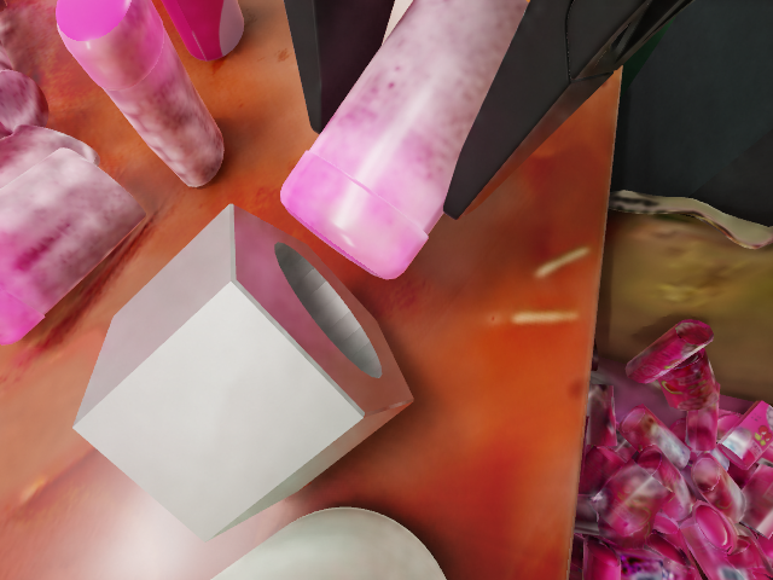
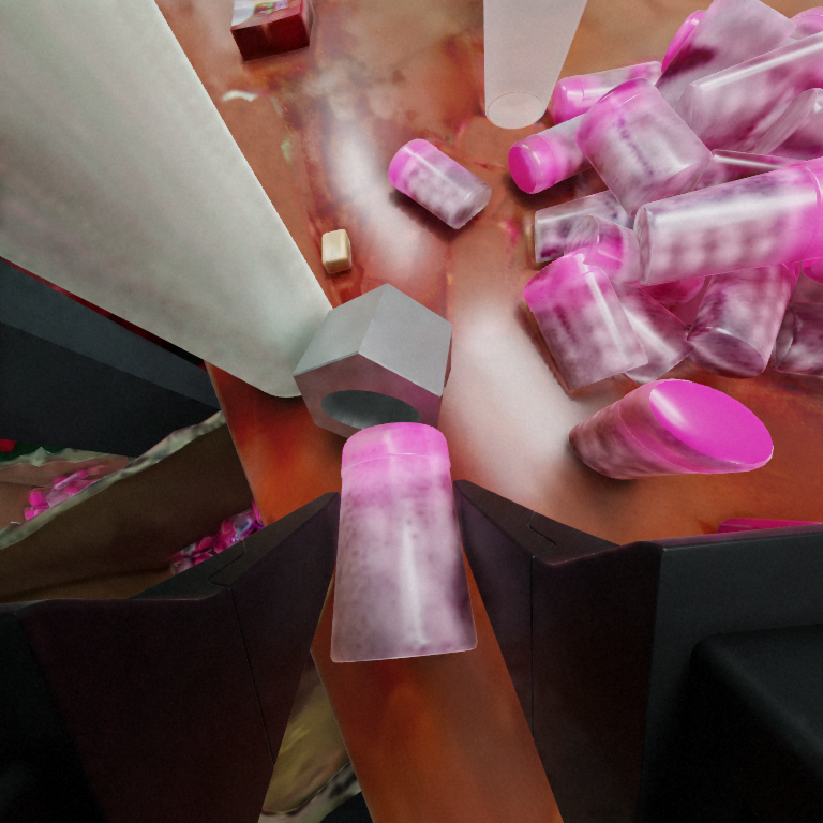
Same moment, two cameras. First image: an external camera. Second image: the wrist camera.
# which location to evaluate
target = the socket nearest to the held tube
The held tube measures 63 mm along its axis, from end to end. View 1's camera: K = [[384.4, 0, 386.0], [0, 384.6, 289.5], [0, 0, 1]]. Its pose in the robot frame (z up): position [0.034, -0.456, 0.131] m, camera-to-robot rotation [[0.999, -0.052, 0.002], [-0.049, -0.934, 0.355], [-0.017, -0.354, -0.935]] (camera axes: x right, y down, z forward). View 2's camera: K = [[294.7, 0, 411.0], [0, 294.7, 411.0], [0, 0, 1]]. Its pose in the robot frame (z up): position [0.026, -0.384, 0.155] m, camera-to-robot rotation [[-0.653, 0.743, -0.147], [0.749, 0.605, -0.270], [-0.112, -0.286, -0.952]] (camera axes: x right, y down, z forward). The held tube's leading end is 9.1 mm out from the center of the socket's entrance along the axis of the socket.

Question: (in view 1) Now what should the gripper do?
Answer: Swing the held tube's tail end 13 deg toward the bottom of the picture and 6 deg toward the viewer, pivoting on its leading end. Shift the held tube 10.7 mm toward the bottom of the picture and 5.4 mm toward the viewer. Then slide it straight in.
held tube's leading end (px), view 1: [330, 244]
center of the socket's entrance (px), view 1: [328, 306]
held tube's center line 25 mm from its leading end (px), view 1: [391, 157]
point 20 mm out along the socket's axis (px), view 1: [393, 250]
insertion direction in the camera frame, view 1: [-0.76, 0.64, 0.15]
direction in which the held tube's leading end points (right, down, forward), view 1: [-0.59, 0.81, 0.07]
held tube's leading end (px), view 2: [394, 436]
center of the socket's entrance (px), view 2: [369, 412]
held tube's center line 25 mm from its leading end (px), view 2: [397, 501]
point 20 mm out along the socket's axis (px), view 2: [354, 457]
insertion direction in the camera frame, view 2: [0.18, -0.79, 0.59]
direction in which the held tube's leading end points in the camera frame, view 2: [-0.08, -0.79, 0.61]
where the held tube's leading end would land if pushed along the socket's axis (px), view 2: [399, 416]
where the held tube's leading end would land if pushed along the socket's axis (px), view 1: [303, 268]
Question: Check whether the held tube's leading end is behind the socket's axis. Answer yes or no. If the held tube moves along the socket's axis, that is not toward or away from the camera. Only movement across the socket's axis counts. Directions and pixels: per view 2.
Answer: no
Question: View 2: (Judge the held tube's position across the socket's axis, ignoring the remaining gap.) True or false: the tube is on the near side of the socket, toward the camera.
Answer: True
